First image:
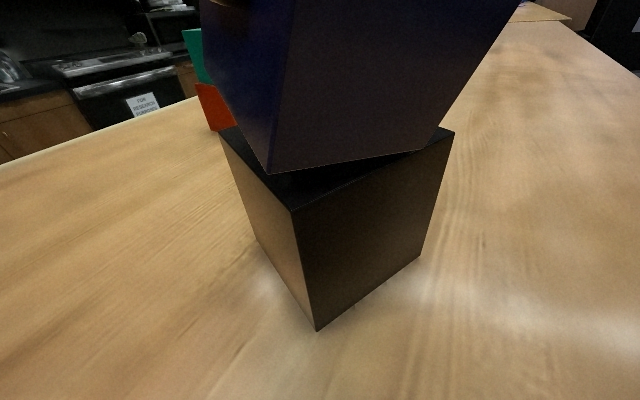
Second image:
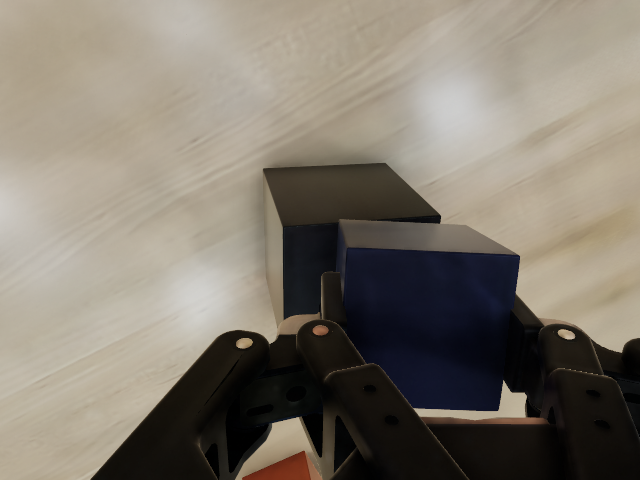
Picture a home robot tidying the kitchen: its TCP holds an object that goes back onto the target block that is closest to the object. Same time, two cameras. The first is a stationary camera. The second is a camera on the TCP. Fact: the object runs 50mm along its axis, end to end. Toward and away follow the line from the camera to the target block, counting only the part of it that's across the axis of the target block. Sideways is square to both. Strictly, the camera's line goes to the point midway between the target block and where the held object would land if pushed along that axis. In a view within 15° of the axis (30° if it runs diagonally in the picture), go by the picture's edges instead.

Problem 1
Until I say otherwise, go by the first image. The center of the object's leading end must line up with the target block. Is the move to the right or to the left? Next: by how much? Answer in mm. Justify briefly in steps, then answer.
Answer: Leading end at (313, 109), target block at (324, 130)
Gap along the axis ≈ 13.4 mm
Pushed straight on, it lands at (317, 149)
Its miss has a component of 9.0 px to the left
Scale that way ≈ 2.8 px/mm
Offset = 9.0 / 2.8 = 3.2 mm
Final answer: 3.2 mm right
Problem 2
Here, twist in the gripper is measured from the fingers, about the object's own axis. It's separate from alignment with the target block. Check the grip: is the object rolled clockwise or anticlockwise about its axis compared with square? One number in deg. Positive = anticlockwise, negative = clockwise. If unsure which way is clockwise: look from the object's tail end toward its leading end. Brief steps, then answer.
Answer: Across its leading end, its midline runs from (228, 111) to (373, 107)
Square in the fingers, that would run from (229, 112) to (372, 106)
So it's rolled about 2° clockwise
Final answer: -2
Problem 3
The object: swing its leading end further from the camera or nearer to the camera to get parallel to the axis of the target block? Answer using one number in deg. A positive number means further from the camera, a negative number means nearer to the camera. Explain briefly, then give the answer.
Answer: If it were straight, the object would be seen about 72° from end-on
It's seen about 66° from end-on
Its tail end leans 72 - 66 = 6° nearer to the camera, so its leading end points further from the camera
Final answer: -6
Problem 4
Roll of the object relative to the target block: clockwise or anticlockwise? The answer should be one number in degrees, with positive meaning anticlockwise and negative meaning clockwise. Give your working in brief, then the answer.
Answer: Across its leading end, its midline runs from (228, 111) to (373, 107)
Matched to the target block, that would run from (230, 113) to (371, 106)
So it's rolled about 3° clockwise
Final answer: -3
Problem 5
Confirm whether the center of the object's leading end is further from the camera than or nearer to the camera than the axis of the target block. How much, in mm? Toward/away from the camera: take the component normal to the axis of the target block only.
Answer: 15.2 mm nearer
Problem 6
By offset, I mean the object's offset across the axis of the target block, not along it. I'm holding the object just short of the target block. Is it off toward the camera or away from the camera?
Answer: It's off toward the camera.
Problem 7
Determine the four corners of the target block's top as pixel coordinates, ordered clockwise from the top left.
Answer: (214, 130), (340, 94), (458, 131), (290, 212)
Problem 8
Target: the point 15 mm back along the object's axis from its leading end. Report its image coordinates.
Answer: (327, 54)
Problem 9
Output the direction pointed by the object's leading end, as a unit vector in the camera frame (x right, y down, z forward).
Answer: [-0.25, 0.68, 0.69]
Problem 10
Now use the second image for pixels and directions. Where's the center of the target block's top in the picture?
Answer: (359, 290)
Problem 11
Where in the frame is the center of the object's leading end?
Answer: (397, 283)
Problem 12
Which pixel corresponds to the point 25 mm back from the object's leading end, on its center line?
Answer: (409, 304)
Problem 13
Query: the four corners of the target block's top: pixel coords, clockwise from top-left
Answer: (281, 226), (442, 215), (422, 341), (283, 359)
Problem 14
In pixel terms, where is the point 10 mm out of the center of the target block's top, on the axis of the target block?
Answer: (366, 303)
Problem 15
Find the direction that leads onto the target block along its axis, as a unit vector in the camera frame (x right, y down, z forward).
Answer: [-0.21, -0.46, 0.86]
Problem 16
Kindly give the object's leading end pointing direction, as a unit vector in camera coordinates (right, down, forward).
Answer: [0.00, -0.21, 0.98]
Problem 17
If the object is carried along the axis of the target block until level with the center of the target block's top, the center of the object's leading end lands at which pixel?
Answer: (386, 265)
